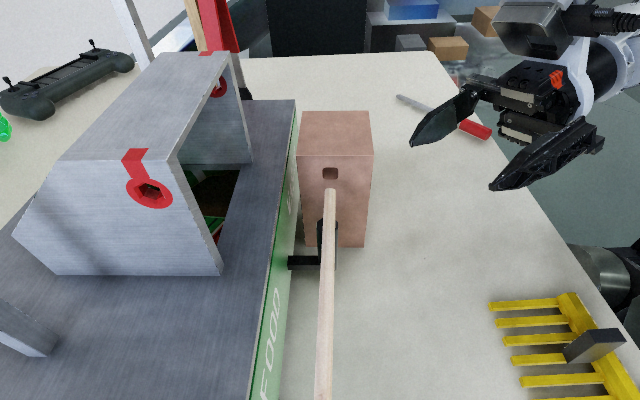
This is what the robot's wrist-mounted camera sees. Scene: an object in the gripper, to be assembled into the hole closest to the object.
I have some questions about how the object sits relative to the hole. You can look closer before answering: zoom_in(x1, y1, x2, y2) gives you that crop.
zoom_in(280, 140, 380, 240)
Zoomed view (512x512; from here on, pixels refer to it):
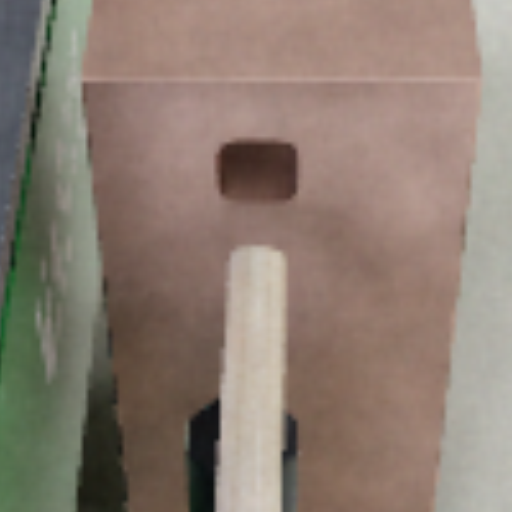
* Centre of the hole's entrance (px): (257, 172)
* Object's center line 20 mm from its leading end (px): (254, 362)
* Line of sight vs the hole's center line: 41°
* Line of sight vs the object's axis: 39°
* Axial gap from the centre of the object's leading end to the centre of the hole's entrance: 2.23 cm
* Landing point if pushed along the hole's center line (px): (260, 163)
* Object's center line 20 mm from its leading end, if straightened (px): (254, 372)
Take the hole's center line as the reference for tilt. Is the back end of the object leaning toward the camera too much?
Yes
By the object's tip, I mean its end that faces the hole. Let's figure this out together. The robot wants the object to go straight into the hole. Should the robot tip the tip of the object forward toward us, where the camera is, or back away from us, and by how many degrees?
Forward toward us, 6 degrees.
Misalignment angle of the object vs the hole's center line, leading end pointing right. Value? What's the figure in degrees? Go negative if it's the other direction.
0
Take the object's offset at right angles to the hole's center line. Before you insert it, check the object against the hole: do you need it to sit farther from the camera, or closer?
Farther
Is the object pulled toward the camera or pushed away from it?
pulled
